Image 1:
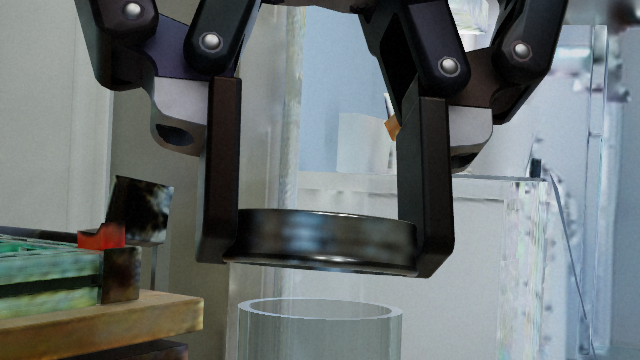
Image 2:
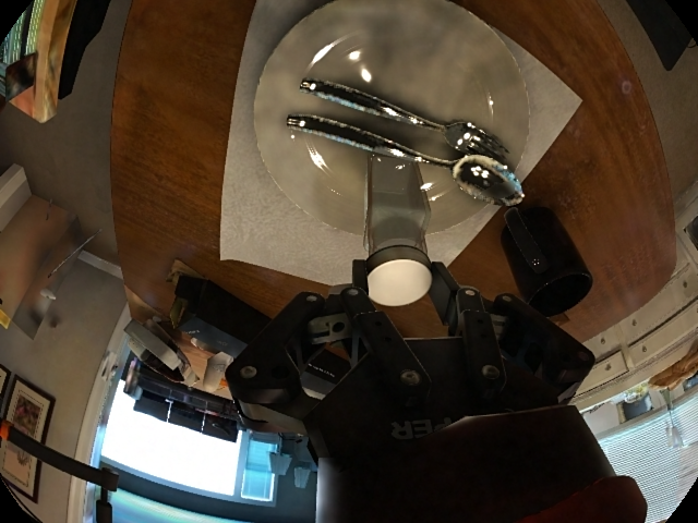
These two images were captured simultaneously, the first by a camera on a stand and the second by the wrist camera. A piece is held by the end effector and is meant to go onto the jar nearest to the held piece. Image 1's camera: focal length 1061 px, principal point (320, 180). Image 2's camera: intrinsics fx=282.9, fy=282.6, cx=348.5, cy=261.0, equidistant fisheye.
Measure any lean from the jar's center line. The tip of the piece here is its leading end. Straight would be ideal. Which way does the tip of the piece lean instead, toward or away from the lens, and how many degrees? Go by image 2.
Away from the lens, 5°
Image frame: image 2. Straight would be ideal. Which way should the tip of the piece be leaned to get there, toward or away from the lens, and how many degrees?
Toward the lens, 5°
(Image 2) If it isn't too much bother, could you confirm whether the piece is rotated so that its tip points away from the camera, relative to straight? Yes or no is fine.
Yes
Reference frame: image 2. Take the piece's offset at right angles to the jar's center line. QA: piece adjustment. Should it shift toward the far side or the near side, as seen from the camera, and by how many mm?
Near side, 3.5 mm
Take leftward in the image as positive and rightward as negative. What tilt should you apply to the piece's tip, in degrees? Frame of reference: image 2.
-5°
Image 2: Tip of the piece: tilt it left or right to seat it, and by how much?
Right by 5°
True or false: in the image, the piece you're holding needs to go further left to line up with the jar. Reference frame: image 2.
False
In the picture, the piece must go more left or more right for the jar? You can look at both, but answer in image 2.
More right
